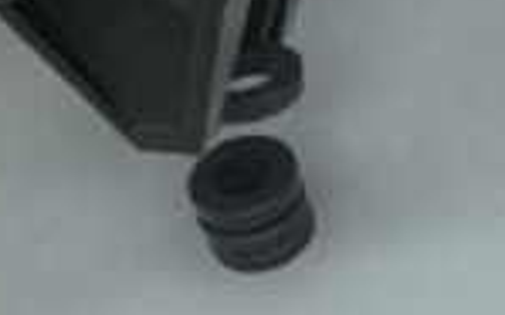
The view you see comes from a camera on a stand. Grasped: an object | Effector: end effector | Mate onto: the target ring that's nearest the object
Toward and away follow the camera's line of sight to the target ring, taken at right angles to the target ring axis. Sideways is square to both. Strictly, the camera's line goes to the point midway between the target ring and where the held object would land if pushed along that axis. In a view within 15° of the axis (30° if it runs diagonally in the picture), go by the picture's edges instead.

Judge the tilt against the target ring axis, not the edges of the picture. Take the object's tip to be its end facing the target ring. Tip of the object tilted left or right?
Left
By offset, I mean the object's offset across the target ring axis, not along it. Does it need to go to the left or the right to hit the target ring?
left
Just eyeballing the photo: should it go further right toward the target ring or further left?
It should go further left.
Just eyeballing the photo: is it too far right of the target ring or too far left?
It's too far right.
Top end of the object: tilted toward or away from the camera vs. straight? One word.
away
